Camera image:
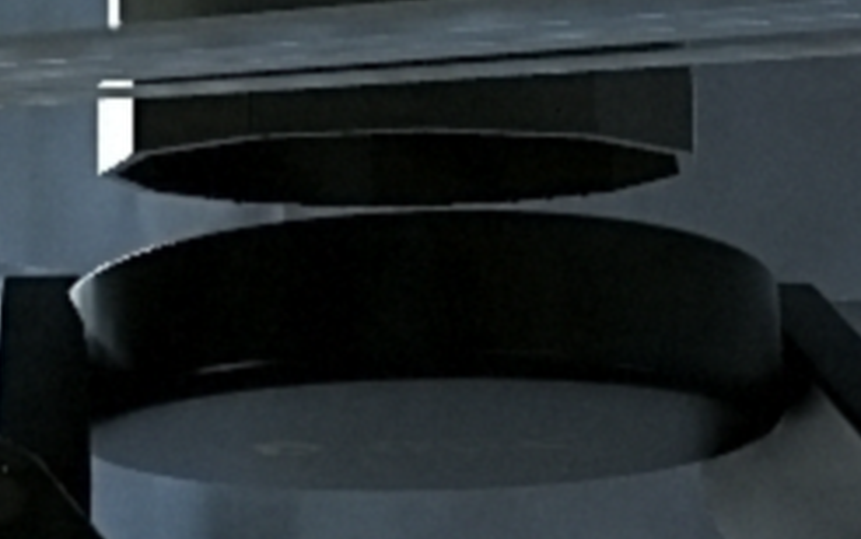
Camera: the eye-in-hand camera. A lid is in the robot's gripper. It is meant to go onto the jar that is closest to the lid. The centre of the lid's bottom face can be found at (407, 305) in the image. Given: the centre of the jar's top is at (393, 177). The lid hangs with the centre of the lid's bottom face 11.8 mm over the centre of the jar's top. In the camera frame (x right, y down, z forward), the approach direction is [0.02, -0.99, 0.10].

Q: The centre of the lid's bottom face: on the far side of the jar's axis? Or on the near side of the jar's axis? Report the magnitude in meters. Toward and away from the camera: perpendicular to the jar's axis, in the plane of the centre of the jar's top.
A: Unclear from this view: somewhere between 0.0150 m to the near side and 0.0050 m to the near side. A closer look or another angle would help.
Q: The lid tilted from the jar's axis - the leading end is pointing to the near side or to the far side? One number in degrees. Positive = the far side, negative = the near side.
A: 10
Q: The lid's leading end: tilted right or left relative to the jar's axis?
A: Left
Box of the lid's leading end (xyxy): [63, 206, 776, 374]
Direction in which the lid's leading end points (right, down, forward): [0.01, -0.96, 0.28]
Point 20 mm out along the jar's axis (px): (393, 402)
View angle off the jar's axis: 83°
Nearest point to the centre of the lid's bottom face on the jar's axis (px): (393, 309)
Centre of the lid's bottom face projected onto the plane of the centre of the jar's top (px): (407, 167)
